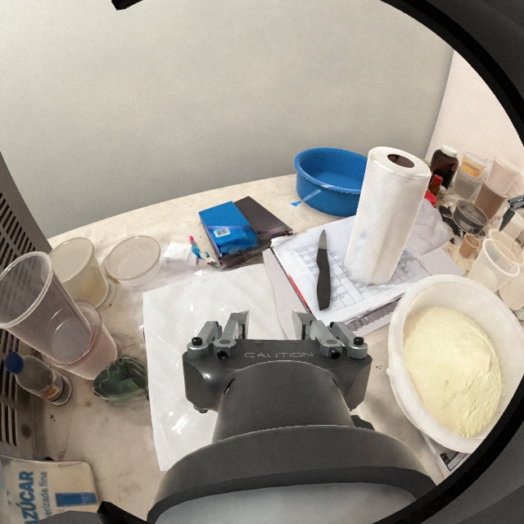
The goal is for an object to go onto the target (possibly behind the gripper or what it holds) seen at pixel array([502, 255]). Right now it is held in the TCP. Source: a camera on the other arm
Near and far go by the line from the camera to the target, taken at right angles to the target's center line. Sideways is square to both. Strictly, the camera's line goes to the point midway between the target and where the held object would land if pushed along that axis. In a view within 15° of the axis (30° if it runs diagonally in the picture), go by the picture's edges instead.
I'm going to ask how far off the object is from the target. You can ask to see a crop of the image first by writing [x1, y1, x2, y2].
[424, 220, 524, 320]
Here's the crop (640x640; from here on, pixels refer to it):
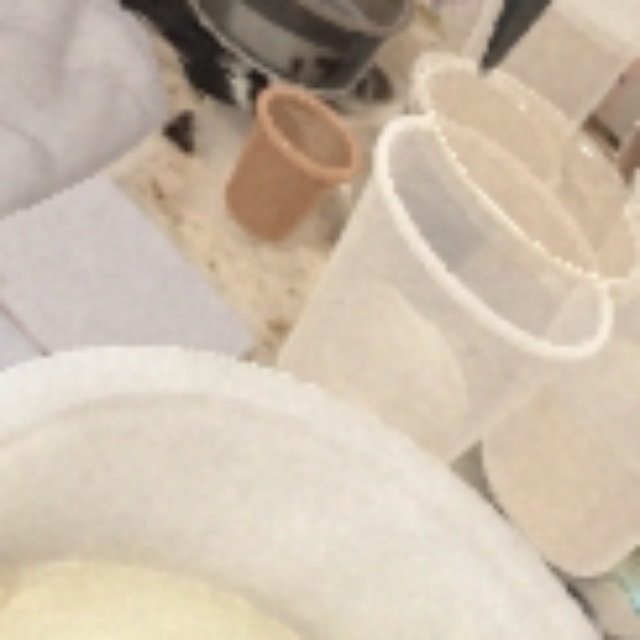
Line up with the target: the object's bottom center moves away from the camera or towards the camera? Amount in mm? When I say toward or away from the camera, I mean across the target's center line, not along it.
Hard to tell from this view: somewhere between 14 mm towards and 4 mm away. I'd look again from closer, or from another side.
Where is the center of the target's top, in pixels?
(501, 227)
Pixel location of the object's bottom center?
(529, 184)
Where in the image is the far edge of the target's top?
(538, 176)
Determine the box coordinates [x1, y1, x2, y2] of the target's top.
[380, 113, 614, 354]
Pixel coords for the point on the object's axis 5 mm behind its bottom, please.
(536, 173)
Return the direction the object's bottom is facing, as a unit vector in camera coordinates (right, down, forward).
[-0.01, 0.68, 0.73]
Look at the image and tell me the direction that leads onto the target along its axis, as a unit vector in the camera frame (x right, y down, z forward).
[-0.01, 0.67, 0.74]
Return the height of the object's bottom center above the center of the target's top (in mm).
20 mm
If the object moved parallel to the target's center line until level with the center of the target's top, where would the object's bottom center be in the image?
(498, 226)
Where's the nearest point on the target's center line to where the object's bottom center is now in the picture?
(531, 185)
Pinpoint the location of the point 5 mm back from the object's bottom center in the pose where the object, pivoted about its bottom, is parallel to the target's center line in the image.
(537, 173)
